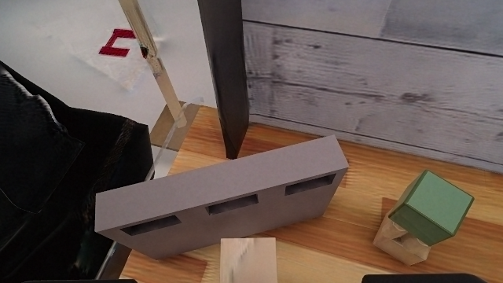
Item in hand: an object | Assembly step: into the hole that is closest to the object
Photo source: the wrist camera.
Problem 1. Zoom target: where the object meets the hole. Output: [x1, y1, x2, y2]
[170, 130, 310, 270]
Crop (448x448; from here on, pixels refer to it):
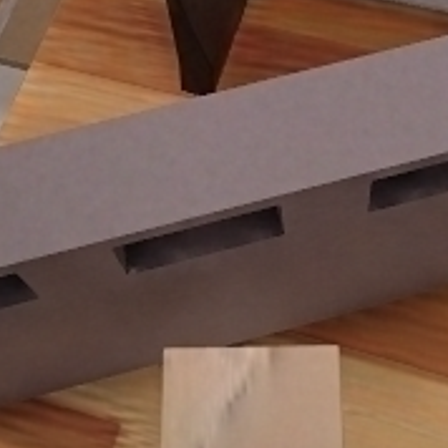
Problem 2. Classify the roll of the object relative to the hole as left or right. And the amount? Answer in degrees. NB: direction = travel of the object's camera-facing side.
Right, 2°
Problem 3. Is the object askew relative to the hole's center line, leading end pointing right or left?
Right
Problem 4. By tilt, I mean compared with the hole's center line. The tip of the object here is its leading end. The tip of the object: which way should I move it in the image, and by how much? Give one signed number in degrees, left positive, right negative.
13°
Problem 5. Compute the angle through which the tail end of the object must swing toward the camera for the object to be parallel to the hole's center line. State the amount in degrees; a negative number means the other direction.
+4
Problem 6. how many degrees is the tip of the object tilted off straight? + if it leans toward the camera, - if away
+4°
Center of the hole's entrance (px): (201, 241)
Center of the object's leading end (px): (251, 351)
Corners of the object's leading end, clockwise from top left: (162, 346), (339, 343), (333, 356), (171, 359)
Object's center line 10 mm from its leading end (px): (252, 414)
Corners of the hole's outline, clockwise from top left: (110, 248), (281, 204), (284, 234), (127, 275)
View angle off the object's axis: 82°
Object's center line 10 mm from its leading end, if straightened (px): (266, 412)
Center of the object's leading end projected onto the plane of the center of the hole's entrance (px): (223, 231)
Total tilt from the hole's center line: 14°
